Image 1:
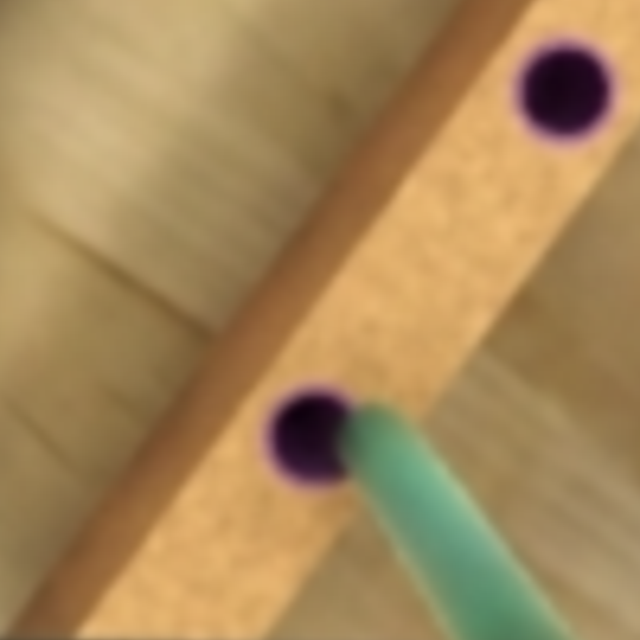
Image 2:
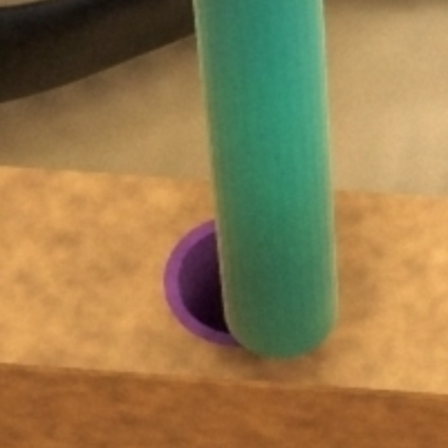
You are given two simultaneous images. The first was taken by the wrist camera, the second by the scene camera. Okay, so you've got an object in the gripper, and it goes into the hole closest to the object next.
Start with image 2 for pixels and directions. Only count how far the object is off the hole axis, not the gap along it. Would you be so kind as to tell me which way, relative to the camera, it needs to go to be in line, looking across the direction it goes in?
Away from the camera
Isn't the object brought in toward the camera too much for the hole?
Yes
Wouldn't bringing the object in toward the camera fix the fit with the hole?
No
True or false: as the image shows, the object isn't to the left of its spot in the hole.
True
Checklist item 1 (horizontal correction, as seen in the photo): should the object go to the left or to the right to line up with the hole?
Left
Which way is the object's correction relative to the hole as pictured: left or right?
Left
